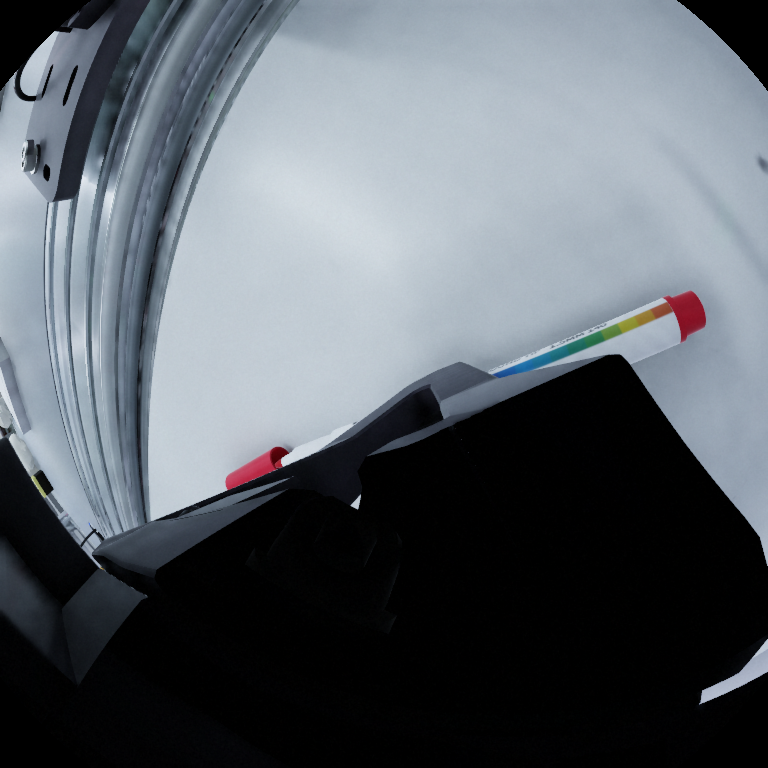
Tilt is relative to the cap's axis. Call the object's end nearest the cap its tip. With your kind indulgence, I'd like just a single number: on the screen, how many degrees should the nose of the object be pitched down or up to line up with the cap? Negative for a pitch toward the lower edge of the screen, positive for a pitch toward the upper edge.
-7°
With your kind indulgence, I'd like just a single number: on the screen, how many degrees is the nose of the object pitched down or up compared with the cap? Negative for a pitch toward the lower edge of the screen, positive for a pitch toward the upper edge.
+7°
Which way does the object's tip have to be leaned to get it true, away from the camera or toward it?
Toward
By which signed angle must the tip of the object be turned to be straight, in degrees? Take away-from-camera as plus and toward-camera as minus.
-3°
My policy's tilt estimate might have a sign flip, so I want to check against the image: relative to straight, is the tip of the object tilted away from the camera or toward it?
The tip is tilted away from the camera.
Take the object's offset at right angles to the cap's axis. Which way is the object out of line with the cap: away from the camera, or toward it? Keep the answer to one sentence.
It is out of line toward the camera.
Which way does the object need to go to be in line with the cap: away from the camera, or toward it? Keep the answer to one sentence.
It needs to go away from the camera.
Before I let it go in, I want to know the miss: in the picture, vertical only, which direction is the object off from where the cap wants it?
Down
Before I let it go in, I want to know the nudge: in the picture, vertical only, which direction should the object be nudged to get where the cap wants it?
Up
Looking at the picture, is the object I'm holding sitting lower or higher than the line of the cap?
lower
